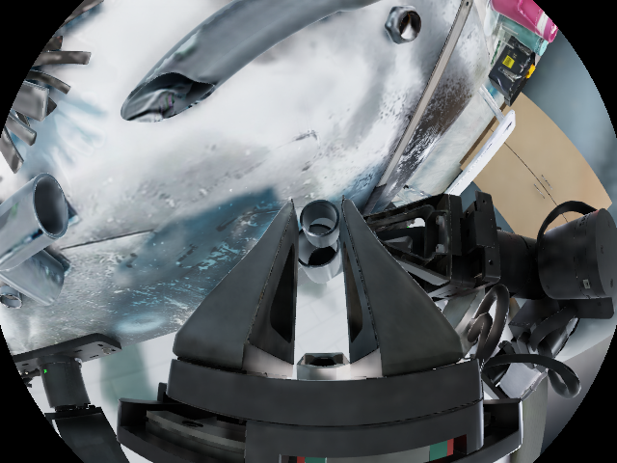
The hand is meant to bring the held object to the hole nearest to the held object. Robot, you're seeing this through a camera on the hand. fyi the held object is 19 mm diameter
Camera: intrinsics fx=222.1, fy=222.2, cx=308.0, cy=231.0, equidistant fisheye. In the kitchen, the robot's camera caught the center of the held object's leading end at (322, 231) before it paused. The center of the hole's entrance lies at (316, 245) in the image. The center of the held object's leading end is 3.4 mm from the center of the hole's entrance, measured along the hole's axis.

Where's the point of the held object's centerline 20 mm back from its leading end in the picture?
(320, 220)
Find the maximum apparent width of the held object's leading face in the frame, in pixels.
33 px
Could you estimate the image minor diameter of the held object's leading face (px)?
32 px
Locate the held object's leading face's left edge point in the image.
(306, 235)
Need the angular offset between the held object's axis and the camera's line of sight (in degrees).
16 deg
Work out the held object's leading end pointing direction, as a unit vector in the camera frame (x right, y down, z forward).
[0.13, 0.27, 0.95]
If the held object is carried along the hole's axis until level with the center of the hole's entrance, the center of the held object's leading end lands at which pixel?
(323, 233)
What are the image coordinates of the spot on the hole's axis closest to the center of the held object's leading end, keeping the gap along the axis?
(315, 243)
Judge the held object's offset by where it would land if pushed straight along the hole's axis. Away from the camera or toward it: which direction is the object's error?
Away from the camera.
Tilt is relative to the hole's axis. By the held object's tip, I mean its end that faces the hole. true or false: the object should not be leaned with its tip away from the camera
true
